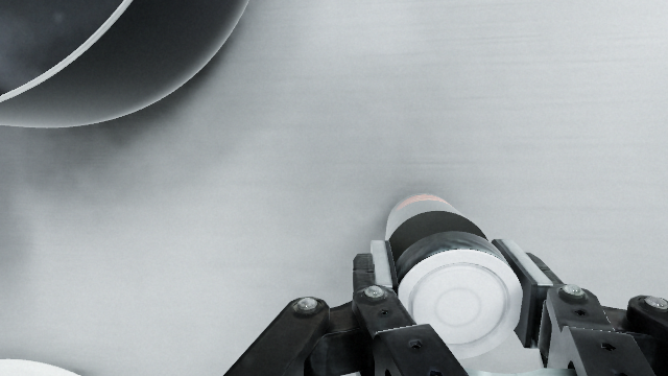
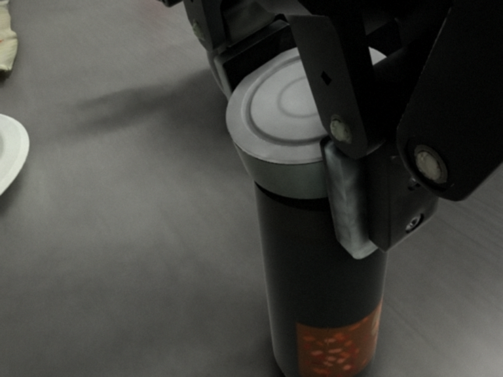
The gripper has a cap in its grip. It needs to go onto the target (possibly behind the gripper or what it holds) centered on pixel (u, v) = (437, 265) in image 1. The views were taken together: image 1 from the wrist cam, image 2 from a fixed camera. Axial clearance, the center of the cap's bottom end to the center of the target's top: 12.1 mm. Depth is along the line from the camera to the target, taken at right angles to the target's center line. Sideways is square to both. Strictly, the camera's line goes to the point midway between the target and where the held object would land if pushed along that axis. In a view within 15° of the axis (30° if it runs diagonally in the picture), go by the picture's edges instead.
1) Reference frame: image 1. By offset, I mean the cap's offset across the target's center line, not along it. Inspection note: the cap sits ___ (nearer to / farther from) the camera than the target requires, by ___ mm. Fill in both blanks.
Farther from, 4.4 mm
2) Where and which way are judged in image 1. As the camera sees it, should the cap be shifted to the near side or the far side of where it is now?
the near side
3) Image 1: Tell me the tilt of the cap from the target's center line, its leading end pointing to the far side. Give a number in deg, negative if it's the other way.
-18
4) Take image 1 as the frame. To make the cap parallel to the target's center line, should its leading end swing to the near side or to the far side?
Far side
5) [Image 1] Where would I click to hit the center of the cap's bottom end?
(448, 284)
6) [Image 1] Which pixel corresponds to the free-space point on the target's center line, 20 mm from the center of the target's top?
(444, 280)
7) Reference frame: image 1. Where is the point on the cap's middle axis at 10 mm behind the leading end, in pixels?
(455, 302)
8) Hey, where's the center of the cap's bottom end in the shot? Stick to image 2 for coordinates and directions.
(317, 134)
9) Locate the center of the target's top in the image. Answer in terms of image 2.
(323, 164)
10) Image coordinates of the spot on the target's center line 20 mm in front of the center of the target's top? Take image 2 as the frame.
(323, 97)
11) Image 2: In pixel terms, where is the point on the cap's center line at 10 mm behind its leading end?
(310, 104)
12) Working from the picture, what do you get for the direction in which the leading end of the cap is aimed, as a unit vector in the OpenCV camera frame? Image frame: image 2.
[0.29, 0.60, 0.74]
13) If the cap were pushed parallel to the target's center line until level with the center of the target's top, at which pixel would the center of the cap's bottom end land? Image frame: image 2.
(317, 173)
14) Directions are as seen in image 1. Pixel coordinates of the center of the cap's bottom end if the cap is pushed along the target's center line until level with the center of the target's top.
(444, 275)
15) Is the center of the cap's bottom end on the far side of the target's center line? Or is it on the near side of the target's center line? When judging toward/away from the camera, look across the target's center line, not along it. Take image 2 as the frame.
Near side
